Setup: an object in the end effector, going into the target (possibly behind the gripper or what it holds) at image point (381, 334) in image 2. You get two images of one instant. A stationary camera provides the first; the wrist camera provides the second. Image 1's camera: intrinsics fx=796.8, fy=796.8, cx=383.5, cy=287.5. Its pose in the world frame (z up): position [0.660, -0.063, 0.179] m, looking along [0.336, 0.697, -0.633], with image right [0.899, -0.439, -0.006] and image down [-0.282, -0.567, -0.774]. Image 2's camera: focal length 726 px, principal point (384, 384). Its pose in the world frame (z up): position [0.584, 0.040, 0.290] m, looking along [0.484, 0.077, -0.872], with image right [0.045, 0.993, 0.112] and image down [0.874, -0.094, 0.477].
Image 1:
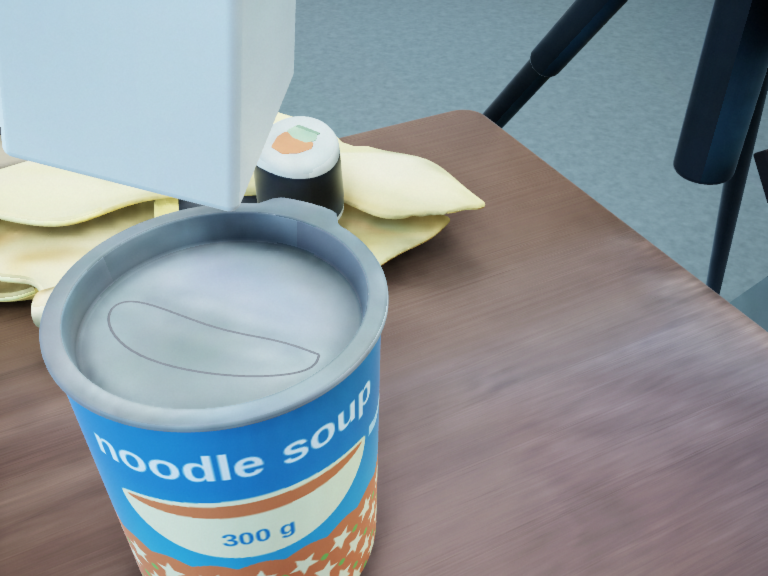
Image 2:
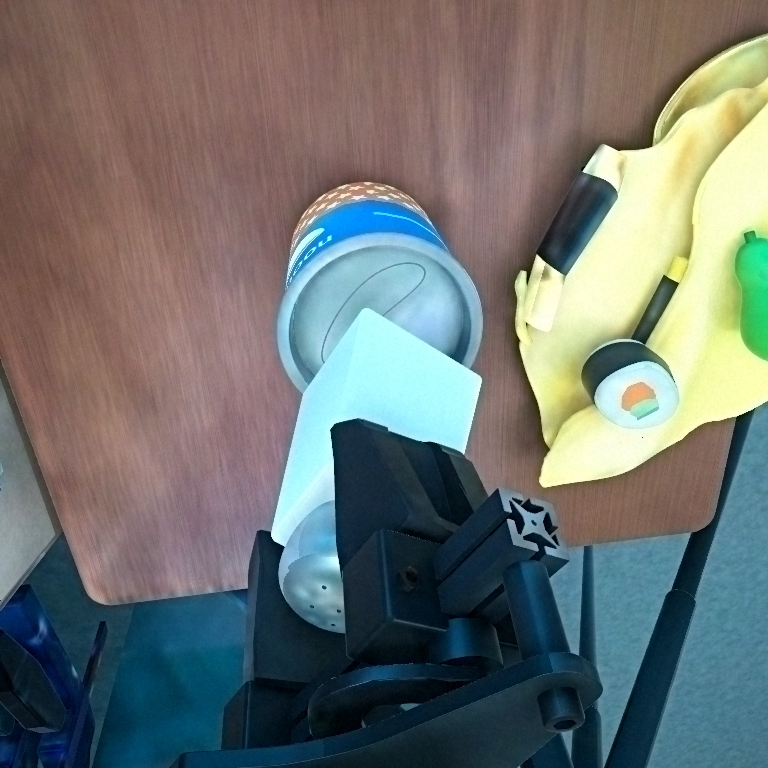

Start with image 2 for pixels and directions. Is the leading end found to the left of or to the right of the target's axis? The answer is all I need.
left
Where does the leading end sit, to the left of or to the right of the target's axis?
left
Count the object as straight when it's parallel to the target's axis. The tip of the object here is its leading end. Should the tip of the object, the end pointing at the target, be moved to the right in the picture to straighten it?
No
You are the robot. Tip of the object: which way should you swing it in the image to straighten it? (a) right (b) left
b
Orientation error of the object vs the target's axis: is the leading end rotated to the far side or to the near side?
near side
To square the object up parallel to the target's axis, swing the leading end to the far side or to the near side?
far side
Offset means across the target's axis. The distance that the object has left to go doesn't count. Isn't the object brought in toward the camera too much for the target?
Yes
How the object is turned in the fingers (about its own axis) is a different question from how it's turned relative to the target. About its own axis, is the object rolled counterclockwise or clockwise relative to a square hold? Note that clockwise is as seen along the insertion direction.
clockwise
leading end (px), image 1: (161, 112)
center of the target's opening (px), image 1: (218, 295)
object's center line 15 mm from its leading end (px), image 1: (159, 30)
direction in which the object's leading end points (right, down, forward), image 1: [-0.19, 0.63, 0.76]
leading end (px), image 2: (390, 385)
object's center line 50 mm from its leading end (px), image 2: (359, 518)
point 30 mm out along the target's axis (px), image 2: (392, 378)
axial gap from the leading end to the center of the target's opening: 4.07 cm
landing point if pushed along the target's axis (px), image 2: (375, 323)
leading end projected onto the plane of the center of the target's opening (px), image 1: (200, 306)
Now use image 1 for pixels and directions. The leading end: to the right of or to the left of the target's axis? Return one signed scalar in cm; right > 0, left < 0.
-0.36
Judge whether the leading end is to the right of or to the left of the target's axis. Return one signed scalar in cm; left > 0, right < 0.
0.36
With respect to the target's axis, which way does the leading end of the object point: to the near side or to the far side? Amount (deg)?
far side, 14°
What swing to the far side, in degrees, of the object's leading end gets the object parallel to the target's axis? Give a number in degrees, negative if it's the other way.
-14
